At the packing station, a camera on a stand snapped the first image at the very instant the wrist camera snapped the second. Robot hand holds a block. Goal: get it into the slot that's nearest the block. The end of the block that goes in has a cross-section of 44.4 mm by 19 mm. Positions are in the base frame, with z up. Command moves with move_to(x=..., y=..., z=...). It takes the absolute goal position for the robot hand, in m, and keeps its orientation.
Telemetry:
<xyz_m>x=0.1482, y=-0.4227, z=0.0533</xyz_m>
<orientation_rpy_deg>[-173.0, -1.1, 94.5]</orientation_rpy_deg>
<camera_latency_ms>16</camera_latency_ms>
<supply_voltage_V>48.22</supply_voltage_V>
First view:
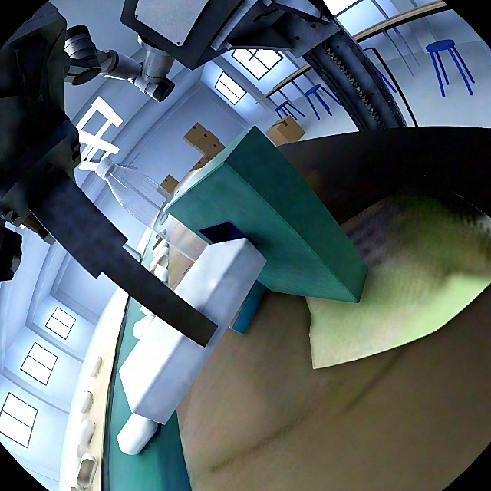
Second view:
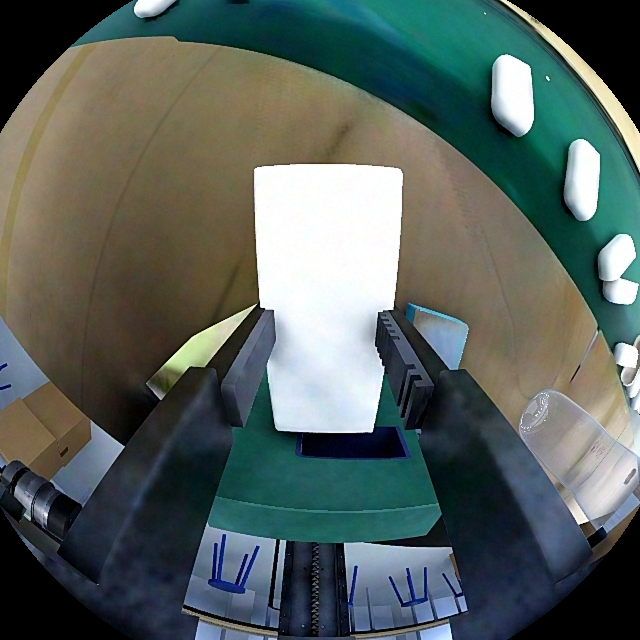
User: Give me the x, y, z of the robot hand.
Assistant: x=0.1482, y=-0.4227, z=0.0533

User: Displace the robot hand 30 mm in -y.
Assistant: move_to(x=0.1482, y=-0.4527, z=0.0533)
